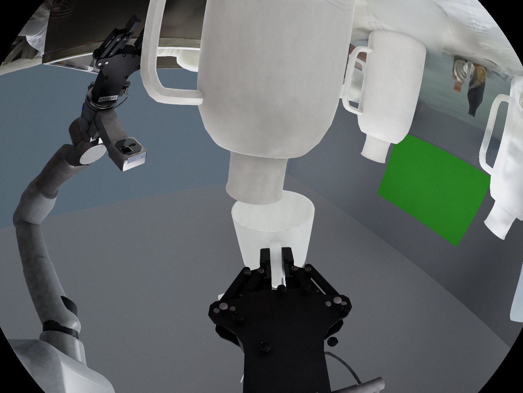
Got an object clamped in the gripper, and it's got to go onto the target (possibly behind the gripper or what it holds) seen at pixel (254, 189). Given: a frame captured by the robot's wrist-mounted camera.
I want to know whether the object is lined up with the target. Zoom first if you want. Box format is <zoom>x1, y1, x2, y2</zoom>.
<zoom>220, 120, 400, 300</zoom>
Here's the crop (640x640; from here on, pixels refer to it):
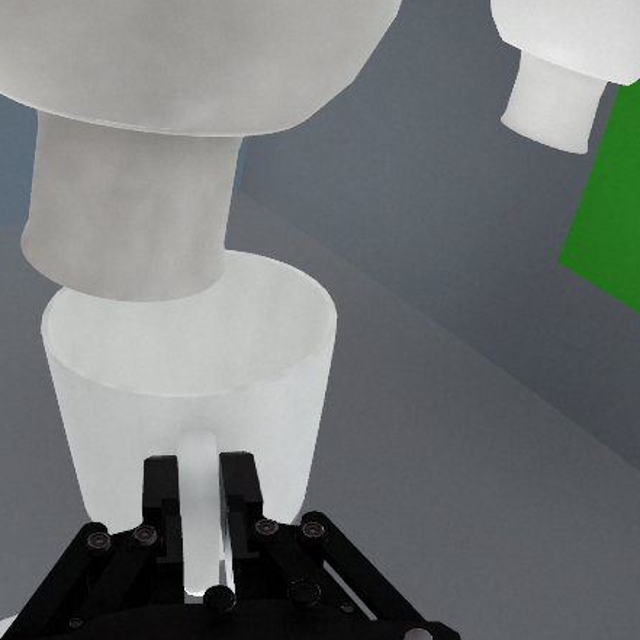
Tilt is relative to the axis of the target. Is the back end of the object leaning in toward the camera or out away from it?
toward
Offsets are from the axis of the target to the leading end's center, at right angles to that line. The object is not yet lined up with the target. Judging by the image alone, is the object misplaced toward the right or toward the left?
Toward the right
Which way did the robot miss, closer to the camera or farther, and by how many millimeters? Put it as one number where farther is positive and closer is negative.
-2.8 mm
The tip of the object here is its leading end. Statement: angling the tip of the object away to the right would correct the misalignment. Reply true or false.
true
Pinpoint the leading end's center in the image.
[188, 309]
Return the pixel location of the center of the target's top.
[124, 245]
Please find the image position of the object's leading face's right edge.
[335, 307]
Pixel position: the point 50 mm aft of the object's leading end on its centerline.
[192, 436]
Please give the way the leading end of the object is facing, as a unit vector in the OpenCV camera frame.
[-0.06, -0.90, -0.44]
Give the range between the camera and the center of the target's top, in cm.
21.4 cm
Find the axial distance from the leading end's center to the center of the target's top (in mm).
16.8 mm
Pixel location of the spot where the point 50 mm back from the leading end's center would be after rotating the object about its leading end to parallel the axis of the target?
[165, 429]
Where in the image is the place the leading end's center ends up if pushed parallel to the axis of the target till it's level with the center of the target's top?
[197, 261]
